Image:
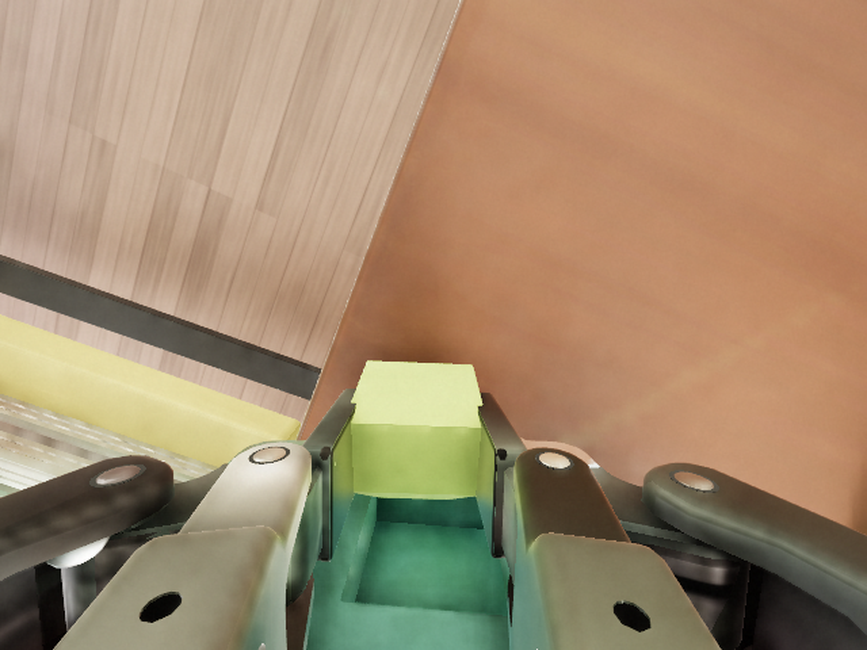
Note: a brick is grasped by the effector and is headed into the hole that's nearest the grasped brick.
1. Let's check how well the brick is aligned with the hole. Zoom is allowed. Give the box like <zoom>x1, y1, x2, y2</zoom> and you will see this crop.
<zoom>260, 260, 650, 650</zoom>
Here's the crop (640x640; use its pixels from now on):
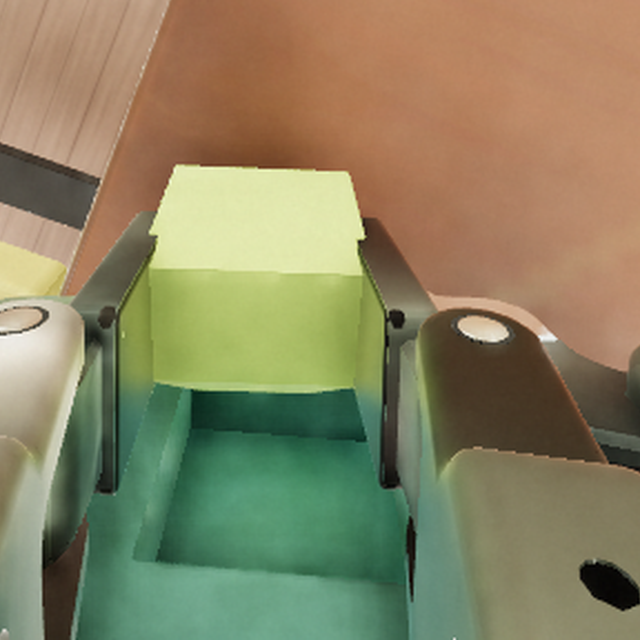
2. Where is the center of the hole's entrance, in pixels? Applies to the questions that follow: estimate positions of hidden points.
(287, 450)
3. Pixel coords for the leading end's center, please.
(255, 333)
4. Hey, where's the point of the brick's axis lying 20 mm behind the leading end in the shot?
(259, 232)
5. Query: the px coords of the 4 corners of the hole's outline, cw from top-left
(191, 360), (393, 375), (435, 586), (130, 560)
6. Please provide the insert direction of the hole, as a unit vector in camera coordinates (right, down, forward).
[-0.05, 0.97, 0.24]
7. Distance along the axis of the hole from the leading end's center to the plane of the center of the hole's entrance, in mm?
6.5 mm
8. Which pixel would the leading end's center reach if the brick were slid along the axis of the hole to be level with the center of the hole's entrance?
(254, 365)
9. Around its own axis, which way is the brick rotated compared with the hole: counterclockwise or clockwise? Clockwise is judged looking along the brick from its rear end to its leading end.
Counterclockwise
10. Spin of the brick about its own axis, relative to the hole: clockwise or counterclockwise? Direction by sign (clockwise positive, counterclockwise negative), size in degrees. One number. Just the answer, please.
-3
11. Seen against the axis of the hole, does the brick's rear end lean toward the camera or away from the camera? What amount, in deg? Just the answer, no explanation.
Toward, 5°
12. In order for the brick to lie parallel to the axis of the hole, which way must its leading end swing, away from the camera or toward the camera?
Toward
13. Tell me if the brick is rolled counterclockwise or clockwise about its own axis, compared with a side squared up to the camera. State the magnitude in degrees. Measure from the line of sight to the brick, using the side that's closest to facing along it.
Clockwise, 1°
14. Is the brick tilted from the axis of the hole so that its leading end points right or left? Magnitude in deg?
0°
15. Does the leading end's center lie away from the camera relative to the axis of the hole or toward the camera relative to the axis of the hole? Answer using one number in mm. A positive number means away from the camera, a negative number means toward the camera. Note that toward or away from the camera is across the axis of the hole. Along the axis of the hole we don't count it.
17.9
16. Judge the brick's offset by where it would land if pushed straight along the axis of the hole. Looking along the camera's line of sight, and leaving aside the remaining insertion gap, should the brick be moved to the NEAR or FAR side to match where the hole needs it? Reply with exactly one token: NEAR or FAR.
NEAR
